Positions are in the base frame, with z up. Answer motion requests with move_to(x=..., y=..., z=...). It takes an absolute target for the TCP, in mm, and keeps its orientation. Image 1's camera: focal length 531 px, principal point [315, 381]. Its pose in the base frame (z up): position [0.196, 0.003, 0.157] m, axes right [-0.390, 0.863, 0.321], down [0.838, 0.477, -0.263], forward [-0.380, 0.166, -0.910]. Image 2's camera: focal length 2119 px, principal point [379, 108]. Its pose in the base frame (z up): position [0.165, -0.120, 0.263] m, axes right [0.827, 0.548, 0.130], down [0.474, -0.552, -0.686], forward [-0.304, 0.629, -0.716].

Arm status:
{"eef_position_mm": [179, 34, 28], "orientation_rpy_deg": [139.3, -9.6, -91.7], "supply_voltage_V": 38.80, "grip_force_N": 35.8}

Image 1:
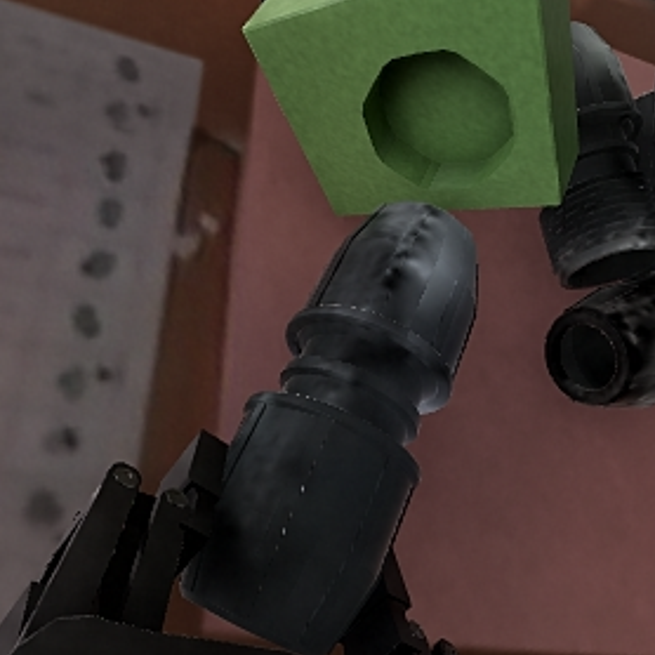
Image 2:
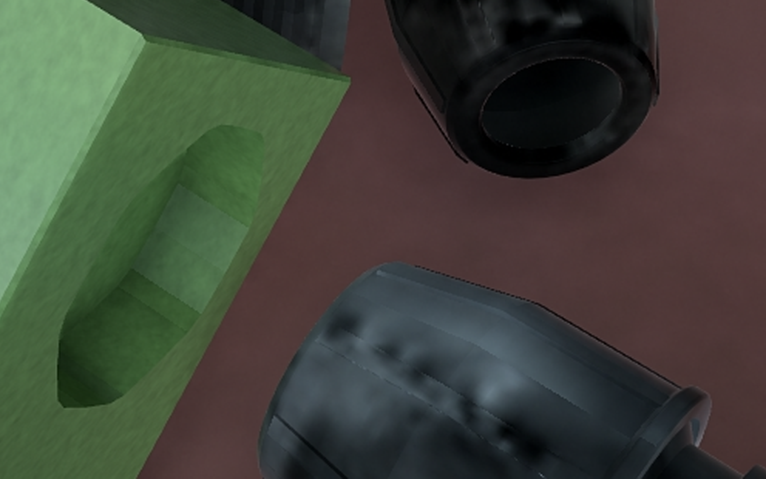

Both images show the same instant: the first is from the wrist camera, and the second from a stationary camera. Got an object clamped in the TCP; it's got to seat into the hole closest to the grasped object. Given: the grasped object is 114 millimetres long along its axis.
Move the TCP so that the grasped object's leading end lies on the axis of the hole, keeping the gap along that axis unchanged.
move_to(x=179, y=19, z=49)
